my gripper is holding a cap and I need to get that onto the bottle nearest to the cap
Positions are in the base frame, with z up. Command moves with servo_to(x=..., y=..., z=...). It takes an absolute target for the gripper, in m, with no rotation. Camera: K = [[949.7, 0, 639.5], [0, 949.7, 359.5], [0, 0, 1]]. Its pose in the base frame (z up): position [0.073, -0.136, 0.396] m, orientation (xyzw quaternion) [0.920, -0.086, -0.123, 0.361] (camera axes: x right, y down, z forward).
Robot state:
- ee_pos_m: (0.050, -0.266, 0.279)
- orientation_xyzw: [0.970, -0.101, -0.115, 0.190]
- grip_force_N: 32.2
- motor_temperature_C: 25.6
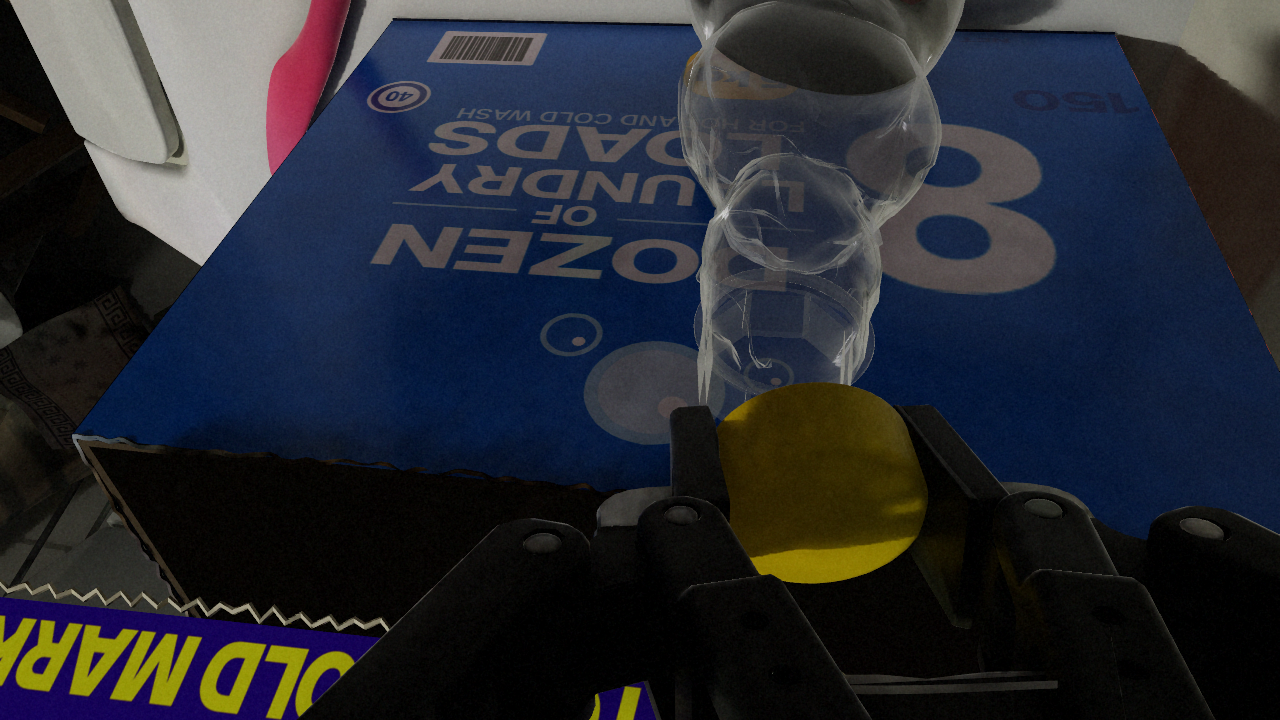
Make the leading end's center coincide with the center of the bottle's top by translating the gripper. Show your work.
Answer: Now at (0.050, -0.266, 0.279)
Move by (-0.007, 0.000, -0.017)
x: 0.050 - 0.007 = 0.043
y: -0.266 + 0.000 = -0.266
z: 0.279 - 0.017 = 0.262
So: servo_to(x=0.043, y=-0.266, z=0.262)
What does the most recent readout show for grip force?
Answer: 32.2 N
